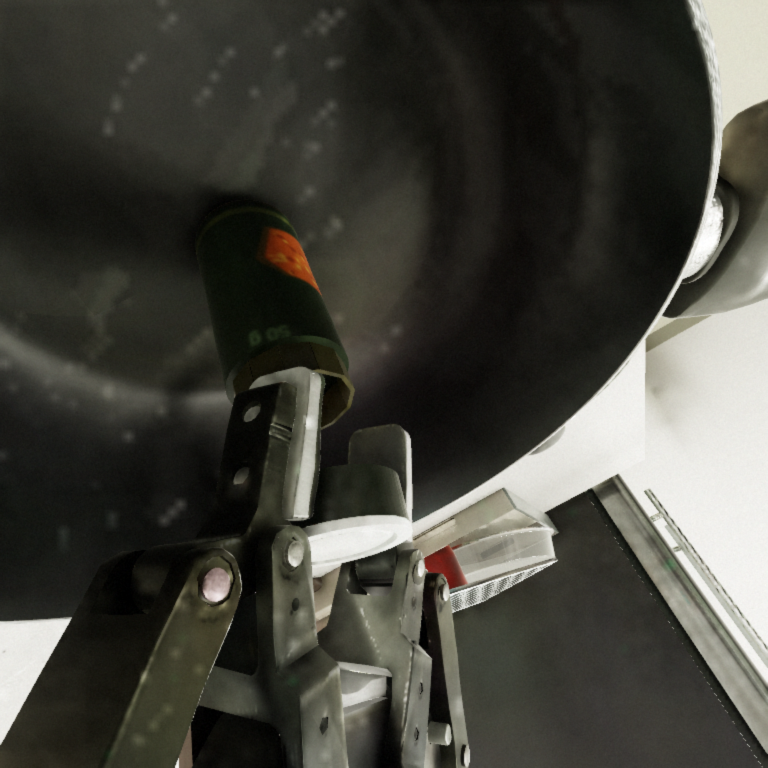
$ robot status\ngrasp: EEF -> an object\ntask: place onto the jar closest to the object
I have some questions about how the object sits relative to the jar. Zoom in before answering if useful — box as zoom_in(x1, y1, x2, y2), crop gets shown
zoom_in(250, 300, 510, 560)
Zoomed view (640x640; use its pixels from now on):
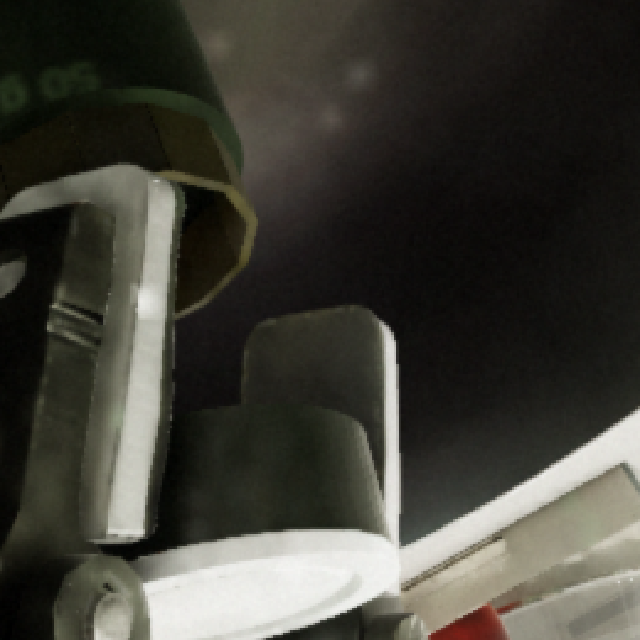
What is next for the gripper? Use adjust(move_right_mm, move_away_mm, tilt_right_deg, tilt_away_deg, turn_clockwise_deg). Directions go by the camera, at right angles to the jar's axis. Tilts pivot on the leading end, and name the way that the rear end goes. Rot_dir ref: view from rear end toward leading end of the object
adjust(-0.6, -2.4, 7, -3, 0)
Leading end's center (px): [195, 480]
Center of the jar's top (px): [122, 267]
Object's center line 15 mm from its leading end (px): [218, 616]
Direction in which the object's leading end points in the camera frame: [-0.23, -0.82, 0.52]
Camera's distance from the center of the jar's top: 13.9 cm
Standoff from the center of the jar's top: 29 mm
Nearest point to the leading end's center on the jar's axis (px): [187, 474]
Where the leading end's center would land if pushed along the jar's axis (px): [129, 276]
